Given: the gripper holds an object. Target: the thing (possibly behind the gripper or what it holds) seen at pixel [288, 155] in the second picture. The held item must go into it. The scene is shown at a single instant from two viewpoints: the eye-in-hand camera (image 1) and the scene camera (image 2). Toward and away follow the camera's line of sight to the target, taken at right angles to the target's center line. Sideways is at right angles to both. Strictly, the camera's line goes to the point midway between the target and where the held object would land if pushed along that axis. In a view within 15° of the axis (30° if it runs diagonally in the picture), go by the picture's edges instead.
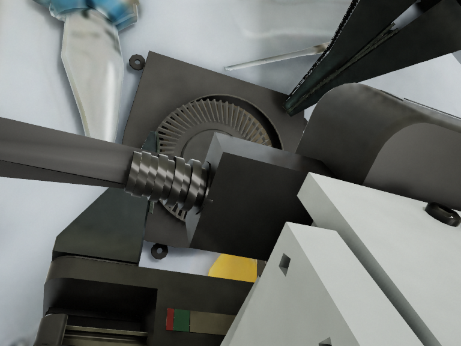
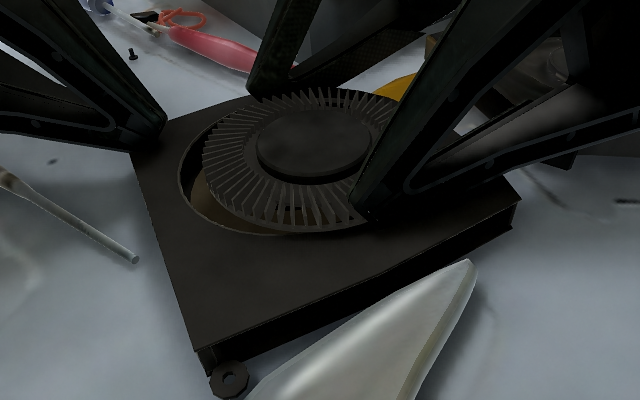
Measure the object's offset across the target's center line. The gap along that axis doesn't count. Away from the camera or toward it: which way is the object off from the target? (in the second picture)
toward

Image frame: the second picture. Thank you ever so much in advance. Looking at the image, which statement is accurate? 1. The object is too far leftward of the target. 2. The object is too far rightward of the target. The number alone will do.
2
